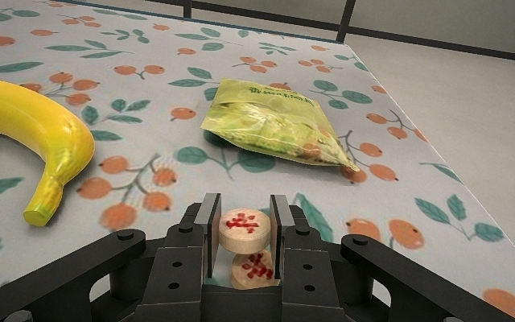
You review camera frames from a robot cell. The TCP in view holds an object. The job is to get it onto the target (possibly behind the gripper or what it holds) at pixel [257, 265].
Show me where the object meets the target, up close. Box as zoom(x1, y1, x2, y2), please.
zoom(170, 152, 340, 322)
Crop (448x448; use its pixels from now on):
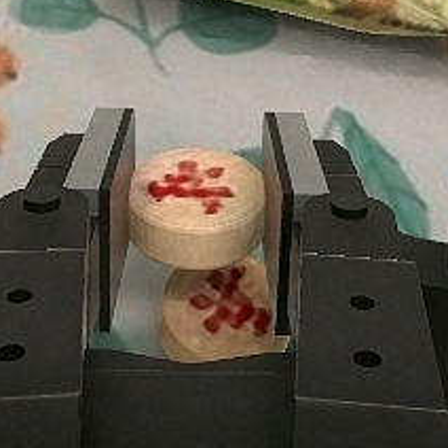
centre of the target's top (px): (229, 299)
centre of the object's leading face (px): (196, 227)
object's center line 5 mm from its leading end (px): (197, 204)
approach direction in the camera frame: [-0.15, 0.81, 0.57]
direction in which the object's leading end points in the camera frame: [-0.03, 0.91, 0.41]
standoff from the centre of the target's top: 14 mm
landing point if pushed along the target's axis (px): (186, 280)
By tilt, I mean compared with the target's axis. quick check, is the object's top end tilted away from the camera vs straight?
yes
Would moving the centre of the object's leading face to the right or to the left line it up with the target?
right
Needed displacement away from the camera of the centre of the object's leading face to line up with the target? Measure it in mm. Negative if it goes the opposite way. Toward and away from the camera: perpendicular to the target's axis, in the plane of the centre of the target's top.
-2
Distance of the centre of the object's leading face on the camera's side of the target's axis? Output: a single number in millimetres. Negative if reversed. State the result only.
-2
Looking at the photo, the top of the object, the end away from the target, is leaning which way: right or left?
left
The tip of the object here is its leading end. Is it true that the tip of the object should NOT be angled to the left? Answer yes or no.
no
